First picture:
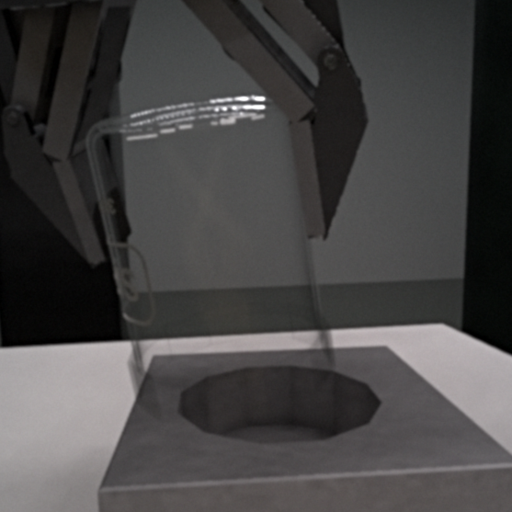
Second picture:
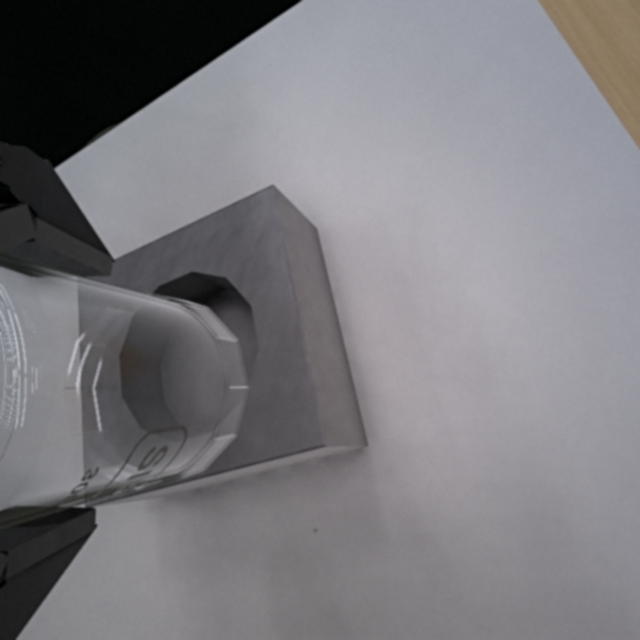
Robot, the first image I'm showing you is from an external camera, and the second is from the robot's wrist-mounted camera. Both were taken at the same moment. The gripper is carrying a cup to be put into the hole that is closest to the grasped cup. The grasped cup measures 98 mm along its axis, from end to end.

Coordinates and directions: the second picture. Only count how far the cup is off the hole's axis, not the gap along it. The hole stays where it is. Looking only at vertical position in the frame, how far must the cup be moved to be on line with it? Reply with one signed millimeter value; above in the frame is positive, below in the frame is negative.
+16 mm

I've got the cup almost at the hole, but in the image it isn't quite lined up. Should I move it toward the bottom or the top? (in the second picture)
top

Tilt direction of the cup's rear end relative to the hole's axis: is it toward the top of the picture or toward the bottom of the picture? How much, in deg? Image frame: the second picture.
down, 5°

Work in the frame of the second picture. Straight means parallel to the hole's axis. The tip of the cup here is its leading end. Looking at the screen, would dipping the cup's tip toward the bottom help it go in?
Yes

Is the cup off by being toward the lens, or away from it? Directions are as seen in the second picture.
Toward the lens, 3 mm.

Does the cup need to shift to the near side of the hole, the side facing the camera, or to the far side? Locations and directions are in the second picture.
far
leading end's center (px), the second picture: [166, 387]
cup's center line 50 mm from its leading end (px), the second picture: [74, 388]
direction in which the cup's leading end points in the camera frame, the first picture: [0.15, 0.96, 0.25]
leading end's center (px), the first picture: [236, 374]
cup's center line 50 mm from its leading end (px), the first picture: [213, 248]
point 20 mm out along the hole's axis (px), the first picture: [277, 346]
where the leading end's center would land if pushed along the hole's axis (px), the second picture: [179, 389]
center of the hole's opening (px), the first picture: [278, 397]
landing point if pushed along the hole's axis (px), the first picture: [236, 395]
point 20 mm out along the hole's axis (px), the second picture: [151, 344]

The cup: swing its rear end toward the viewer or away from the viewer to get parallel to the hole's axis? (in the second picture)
away

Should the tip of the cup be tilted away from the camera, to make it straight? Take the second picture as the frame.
No
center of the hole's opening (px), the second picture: [183, 353]

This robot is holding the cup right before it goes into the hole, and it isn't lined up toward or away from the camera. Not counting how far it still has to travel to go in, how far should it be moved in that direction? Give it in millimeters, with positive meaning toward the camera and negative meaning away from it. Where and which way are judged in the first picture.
+3 mm

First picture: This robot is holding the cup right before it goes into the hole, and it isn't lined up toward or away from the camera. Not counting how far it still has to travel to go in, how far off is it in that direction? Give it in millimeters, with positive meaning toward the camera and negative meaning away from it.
-3 mm
